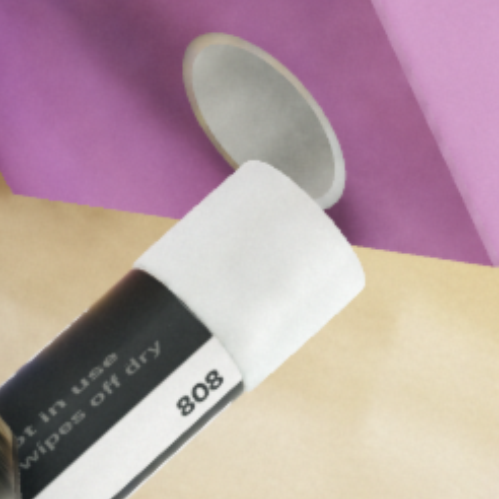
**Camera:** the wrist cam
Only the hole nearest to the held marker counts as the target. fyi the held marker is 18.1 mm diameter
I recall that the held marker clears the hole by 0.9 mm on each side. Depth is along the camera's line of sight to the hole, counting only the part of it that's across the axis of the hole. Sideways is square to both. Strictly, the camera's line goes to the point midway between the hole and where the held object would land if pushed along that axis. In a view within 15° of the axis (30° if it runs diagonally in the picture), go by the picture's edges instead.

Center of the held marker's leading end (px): (305, 224)
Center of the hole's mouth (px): (261, 123)
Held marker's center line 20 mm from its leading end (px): (166, 349)
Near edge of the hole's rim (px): (297, 89)
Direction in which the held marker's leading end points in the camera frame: [0.73, -0.65, 0.21]
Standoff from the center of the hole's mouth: 3 mm
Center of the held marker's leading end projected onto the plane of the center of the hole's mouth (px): (323, 208)
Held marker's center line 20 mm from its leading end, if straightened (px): (176, 341)
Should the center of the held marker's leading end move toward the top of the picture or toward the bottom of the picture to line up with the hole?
Up
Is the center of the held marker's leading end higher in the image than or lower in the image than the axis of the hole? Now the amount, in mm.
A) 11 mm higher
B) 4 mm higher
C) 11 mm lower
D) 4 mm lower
C
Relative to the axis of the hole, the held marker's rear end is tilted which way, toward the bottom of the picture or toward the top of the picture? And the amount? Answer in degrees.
0°
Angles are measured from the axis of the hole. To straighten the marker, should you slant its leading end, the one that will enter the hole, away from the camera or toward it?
away
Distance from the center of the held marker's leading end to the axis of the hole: 11 mm
